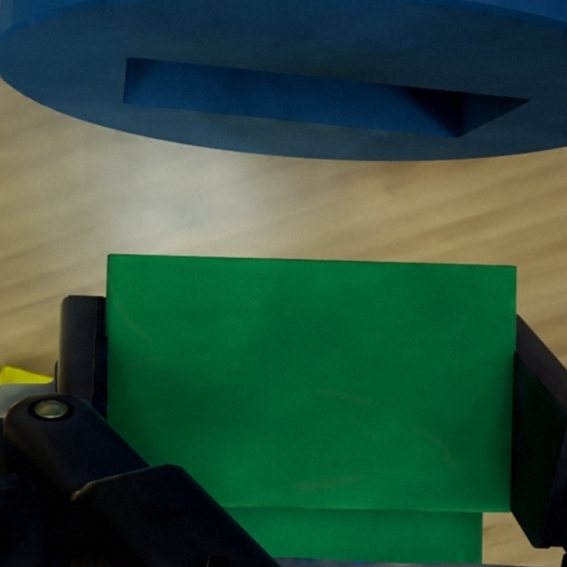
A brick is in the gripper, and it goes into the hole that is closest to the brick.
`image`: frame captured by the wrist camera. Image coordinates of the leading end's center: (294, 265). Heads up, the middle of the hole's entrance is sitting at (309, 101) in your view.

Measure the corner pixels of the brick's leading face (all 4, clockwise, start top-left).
(107, 253), (519, 265), (448, 276), (106, 266)
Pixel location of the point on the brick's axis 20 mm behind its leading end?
(292, 385)
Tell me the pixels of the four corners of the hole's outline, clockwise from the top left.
(127, 56), (532, 99), (457, 138), (122, 103)
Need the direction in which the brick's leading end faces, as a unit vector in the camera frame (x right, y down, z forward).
[0.03, -1.00, 0.03]
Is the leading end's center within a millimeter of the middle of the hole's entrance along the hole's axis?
no
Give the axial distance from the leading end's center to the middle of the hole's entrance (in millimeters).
30
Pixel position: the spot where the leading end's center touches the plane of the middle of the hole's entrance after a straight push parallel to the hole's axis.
(311, 89)
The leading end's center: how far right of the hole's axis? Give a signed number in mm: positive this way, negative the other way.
0
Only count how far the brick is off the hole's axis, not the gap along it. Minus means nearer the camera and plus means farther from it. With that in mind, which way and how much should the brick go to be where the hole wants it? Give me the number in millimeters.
+9 mm
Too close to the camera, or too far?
Too close.
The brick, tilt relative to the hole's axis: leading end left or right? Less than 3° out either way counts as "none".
left
